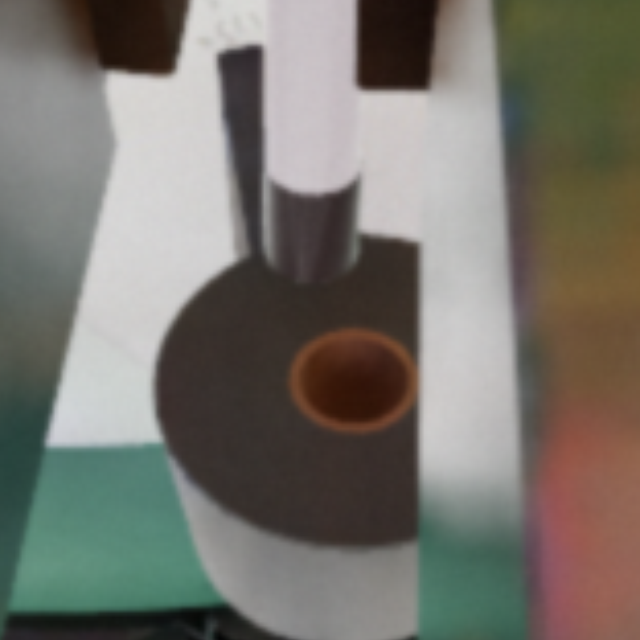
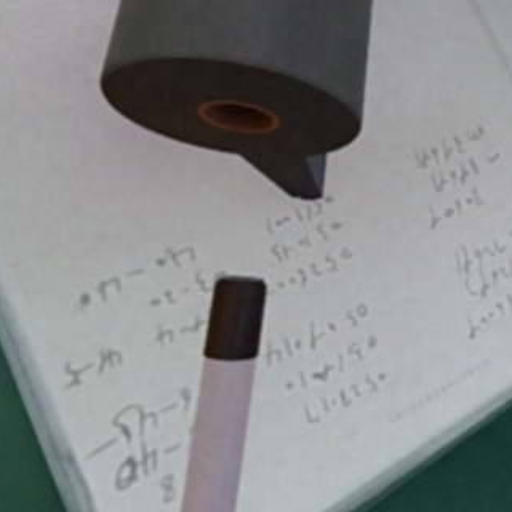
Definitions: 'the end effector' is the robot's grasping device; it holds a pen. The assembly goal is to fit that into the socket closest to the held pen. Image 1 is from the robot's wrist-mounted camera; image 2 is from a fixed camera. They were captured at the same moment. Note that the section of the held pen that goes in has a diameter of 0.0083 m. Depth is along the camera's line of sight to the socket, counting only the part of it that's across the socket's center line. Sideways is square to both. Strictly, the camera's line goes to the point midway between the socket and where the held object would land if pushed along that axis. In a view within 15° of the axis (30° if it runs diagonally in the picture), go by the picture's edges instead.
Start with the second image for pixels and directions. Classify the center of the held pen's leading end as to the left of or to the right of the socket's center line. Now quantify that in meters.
0.0043 m right
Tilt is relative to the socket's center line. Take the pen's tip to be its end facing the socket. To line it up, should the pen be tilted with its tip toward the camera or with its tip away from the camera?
Tilt it 13° with its tip away from the camera.
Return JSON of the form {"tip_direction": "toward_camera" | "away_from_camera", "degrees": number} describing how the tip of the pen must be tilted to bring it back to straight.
{"tip_direction": "away_from_camera", "degrees": 13}
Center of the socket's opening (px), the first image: (354, 379)
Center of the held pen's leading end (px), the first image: (311, 259)
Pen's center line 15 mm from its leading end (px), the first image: (313, 139)
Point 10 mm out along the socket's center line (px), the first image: (356, 341)
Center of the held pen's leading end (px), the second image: (242, 278)
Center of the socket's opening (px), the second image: (239, 117)
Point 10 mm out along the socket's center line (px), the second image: (230, 171)
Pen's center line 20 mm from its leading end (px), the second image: (223, 406)
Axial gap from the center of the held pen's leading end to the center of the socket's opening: 0.0279 m
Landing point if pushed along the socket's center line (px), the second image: (265, 120)
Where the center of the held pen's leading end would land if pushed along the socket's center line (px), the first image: (313, 381)
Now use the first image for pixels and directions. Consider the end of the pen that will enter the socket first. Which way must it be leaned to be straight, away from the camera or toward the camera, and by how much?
Away from the camera, 13°
